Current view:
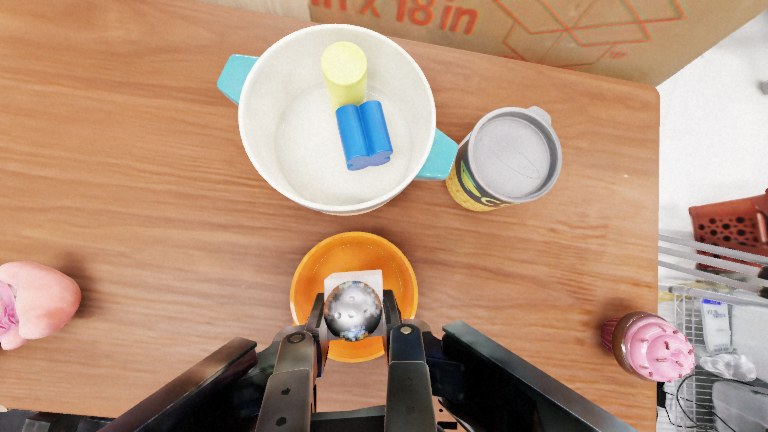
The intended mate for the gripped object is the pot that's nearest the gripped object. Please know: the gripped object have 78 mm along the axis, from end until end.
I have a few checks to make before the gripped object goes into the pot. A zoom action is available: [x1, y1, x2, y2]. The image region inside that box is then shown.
[230, 200, 450, 420]
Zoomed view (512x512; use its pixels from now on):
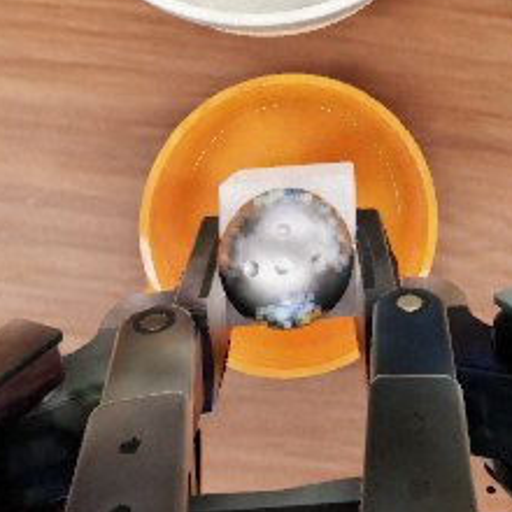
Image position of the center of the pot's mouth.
(291, 222)
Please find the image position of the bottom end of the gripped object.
(298, 225)
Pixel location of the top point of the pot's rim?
(293, 82)
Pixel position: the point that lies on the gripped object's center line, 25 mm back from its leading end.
(295, 234)
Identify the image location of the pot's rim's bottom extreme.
(289, 368)
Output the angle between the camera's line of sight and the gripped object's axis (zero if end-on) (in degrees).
5
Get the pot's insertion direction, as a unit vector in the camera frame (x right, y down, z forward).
[-0.08, 0.11, 0.99]
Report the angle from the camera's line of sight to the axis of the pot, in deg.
10
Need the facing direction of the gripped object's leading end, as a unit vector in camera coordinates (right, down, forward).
[-0.06, 0.20, 0.98]
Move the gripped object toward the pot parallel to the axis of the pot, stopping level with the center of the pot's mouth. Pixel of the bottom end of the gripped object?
(298, 223)
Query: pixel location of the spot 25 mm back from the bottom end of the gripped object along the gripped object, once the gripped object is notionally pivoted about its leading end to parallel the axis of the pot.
(297, 243)
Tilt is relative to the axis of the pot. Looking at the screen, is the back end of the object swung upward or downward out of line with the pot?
upward
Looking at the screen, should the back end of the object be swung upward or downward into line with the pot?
downward
